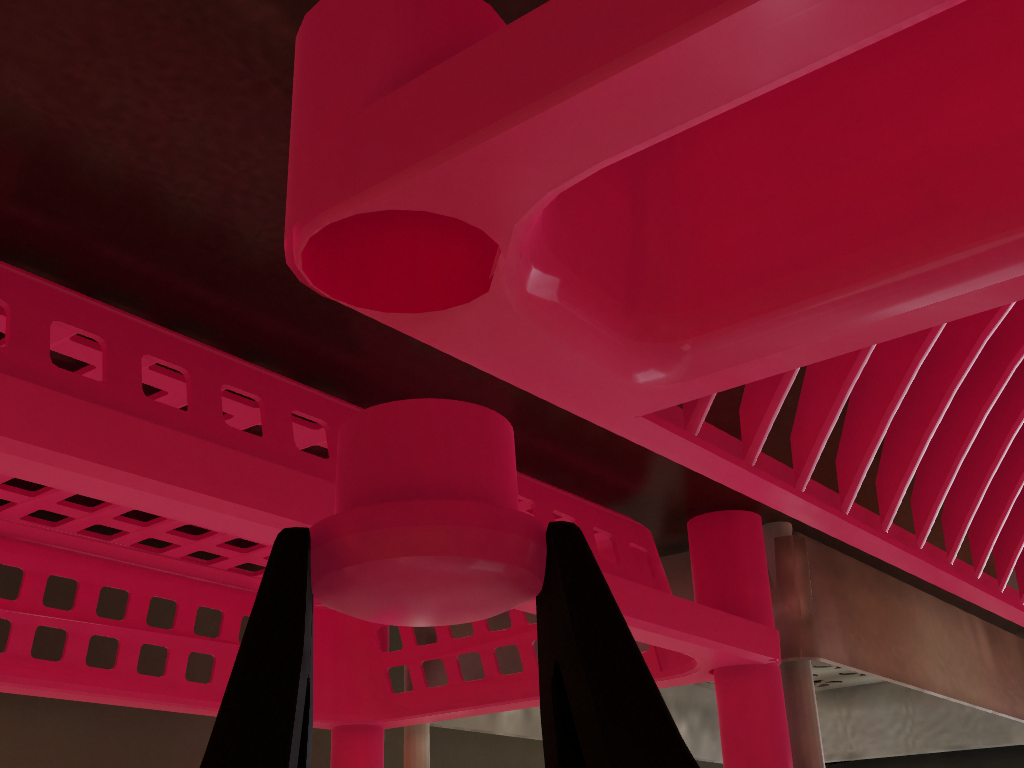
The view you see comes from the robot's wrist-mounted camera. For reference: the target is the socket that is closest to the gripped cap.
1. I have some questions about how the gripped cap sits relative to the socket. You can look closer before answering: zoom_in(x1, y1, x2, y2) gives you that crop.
zoom_in(110, 60, 730, 680)
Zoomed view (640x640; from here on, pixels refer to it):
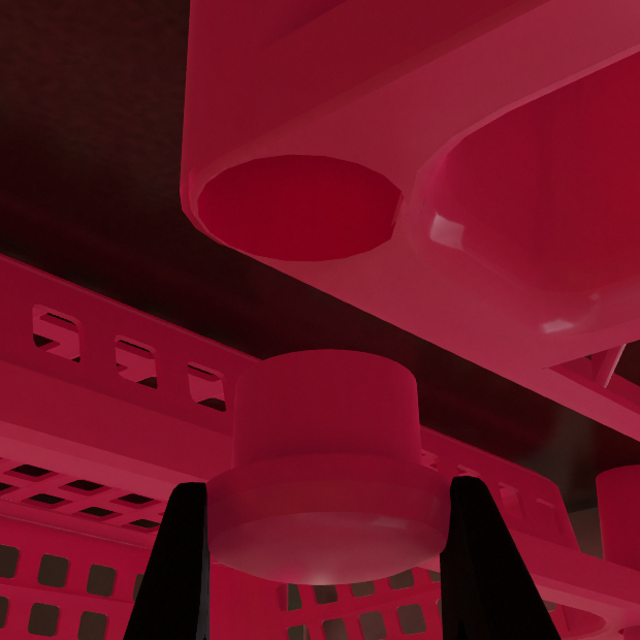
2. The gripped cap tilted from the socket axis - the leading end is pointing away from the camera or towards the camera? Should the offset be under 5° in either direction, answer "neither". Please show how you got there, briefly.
If it were straight, the gripped cap would be seen about 68° from end-on
It's seen about 66° from end-on
Its tail end leans 68 - 66 = 2° towards the camera, so its leading end points away from the camera
Final answer: neither
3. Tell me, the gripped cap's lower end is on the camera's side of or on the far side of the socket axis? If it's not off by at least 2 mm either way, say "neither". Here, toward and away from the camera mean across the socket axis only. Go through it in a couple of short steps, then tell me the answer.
Leading end at (326,388), socket at (303,211)
Gap along the axis ≈ 15.1 mm
Pushed straight in, it lands at (326,277)
Its miss has a component of 65.7 px away from the camera
Scale that way ≈ 3.95 px/mm
Offset = 65.7 / 3.95 = 16.6 mm
Final answer: far side
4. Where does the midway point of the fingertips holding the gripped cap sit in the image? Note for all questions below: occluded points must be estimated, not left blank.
(328,501)
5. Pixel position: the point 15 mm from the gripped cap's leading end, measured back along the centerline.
(327,506)
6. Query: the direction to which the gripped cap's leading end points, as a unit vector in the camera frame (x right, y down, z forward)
[-0.04, -0.90, 0.44]
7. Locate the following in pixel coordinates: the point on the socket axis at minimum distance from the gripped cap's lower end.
(302,332)
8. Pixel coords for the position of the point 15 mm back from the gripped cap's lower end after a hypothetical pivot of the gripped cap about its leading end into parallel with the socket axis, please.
(326,508)
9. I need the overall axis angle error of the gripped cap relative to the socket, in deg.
2
